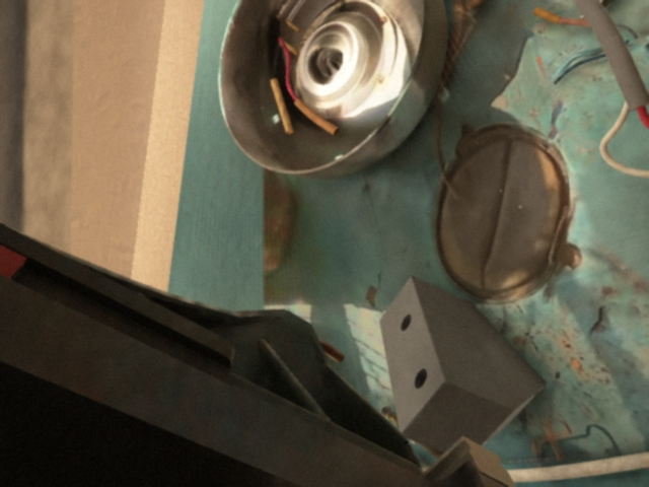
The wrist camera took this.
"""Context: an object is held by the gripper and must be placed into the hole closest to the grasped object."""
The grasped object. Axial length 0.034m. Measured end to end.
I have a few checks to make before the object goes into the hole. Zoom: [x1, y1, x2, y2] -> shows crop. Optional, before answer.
[270, 290, 460, 480]
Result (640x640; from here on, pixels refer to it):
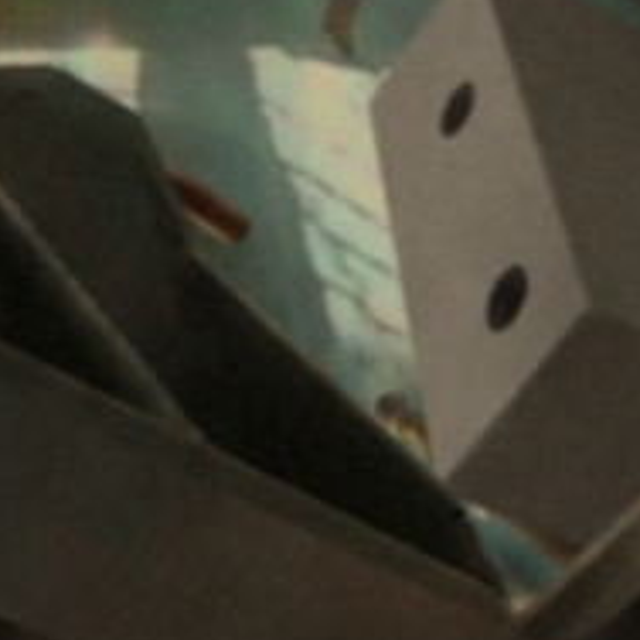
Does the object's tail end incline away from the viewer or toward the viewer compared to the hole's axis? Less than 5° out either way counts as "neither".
toward
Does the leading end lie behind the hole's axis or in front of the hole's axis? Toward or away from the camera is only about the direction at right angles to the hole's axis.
behind
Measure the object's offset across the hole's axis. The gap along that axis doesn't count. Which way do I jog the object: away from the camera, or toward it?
toward
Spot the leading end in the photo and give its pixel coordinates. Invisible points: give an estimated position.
(240, 230)
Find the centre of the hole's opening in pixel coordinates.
(506, 298)
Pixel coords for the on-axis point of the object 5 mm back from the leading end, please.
(204, 210)
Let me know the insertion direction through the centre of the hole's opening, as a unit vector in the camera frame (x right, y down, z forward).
[0.88, 0.41, 0.23]
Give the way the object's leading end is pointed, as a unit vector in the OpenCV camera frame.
[0.75, 0.51, 0.42]
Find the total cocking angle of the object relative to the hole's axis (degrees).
14.8°
